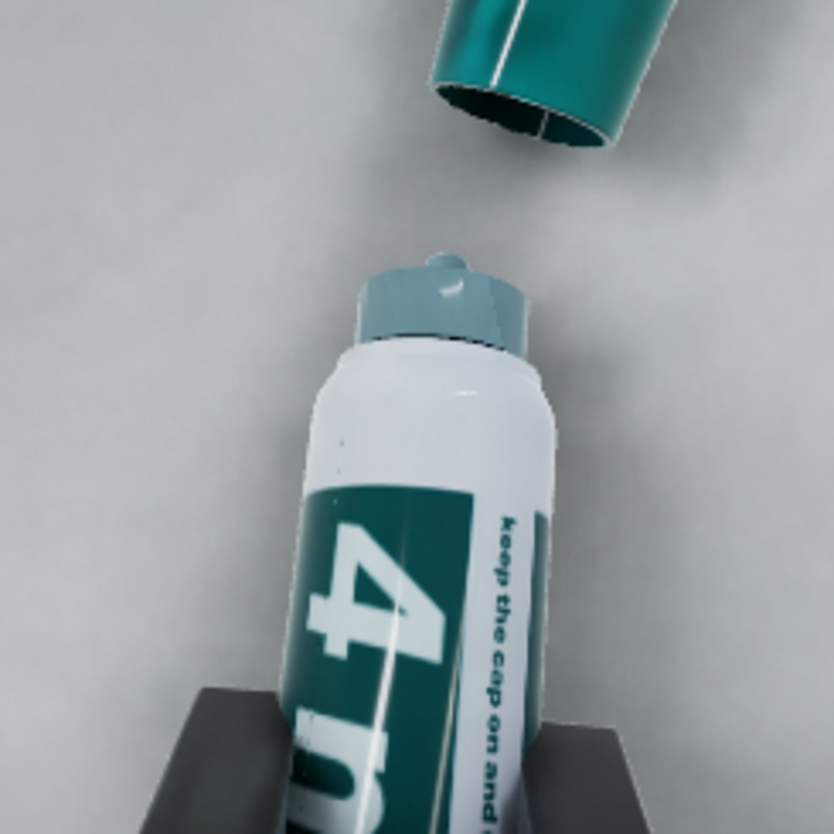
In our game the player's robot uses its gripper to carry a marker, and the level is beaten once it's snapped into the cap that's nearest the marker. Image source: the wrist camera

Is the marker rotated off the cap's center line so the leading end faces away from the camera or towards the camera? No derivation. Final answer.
Away
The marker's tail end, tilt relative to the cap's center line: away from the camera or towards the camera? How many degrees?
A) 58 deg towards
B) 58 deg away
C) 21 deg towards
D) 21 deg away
C
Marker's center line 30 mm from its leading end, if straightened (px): [321, 630]
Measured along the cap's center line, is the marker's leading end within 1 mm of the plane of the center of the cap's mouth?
No
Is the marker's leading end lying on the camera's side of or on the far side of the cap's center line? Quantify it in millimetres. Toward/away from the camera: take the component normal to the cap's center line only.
0 mm
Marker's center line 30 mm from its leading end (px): [412, 662]
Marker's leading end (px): [448, 253]
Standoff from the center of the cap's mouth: 11 mm
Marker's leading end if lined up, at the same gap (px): [472, 261]
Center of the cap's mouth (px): [520, 117]
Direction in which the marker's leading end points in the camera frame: [0.10, -0.93, 0.35]
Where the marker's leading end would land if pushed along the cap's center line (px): [496, 110]
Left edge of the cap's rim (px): [435, 89]
